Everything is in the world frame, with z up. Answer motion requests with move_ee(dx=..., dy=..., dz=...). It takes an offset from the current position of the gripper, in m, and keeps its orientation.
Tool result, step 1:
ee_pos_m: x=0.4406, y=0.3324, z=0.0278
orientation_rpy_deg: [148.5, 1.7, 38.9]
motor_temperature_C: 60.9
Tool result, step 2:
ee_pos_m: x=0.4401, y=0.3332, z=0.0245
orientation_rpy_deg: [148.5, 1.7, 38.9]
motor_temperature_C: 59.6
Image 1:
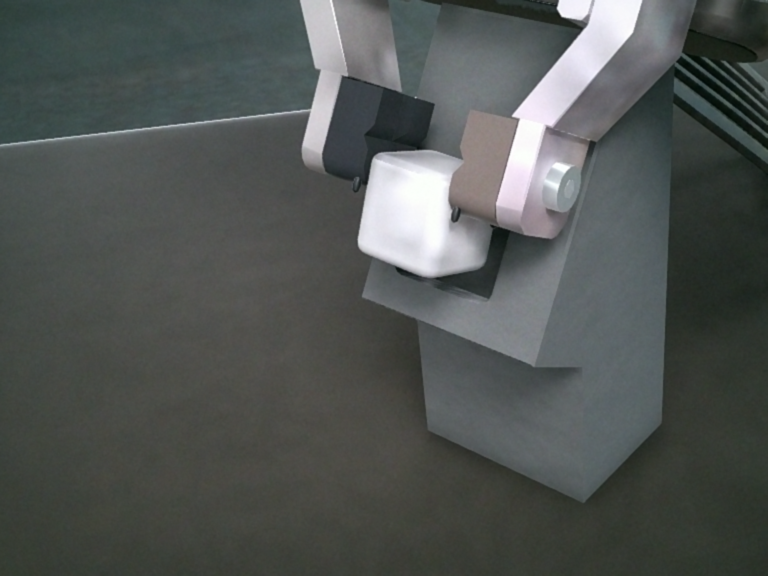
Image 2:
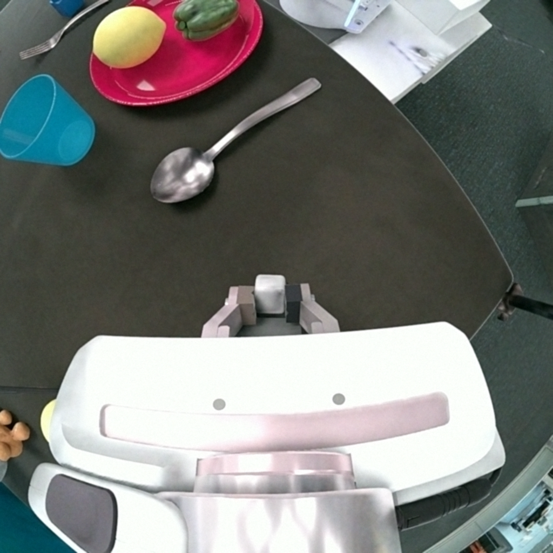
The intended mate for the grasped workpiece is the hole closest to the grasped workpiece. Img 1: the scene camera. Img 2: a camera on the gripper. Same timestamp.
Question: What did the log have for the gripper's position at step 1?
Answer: x=0.4406, y=0.3324, z=0.0278
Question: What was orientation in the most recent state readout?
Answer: [148.5, 1.7, 38.9]
